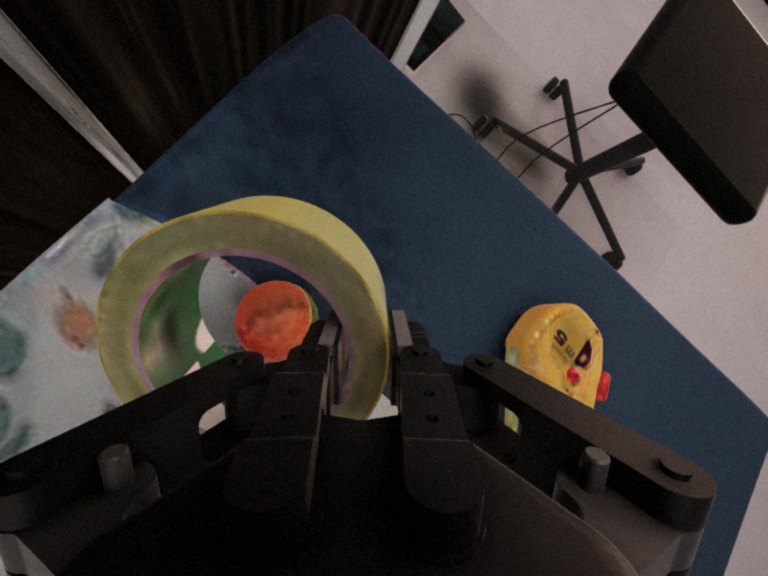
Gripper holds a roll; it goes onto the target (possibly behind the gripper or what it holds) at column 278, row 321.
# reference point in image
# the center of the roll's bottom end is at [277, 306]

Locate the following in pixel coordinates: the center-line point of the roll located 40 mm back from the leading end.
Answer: [251, 346]
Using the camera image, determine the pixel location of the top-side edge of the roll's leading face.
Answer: [267, 195]
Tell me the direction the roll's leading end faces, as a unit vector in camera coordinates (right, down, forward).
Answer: [-0.02, -0.33, 0.94]
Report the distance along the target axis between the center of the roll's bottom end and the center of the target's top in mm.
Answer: Hard to tell from nearly end-on: about 10 to 32 mm. A look from the side would help.
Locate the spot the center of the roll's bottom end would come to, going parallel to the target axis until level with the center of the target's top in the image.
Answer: [276, 308]
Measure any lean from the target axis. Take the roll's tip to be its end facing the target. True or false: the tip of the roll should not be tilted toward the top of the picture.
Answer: True
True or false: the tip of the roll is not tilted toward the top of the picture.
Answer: False
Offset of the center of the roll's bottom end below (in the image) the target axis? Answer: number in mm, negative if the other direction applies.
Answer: -7
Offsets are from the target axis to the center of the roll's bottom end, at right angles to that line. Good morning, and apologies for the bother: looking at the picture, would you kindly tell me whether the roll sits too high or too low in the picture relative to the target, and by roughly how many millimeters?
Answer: Too high, by 7 mm
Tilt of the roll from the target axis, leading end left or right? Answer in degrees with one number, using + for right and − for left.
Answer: 14
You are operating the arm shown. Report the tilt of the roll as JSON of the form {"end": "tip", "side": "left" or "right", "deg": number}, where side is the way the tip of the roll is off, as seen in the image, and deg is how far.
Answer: {"end": "tip", "side": "right", "deg": 14}
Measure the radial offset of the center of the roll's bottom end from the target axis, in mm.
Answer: 7 mm
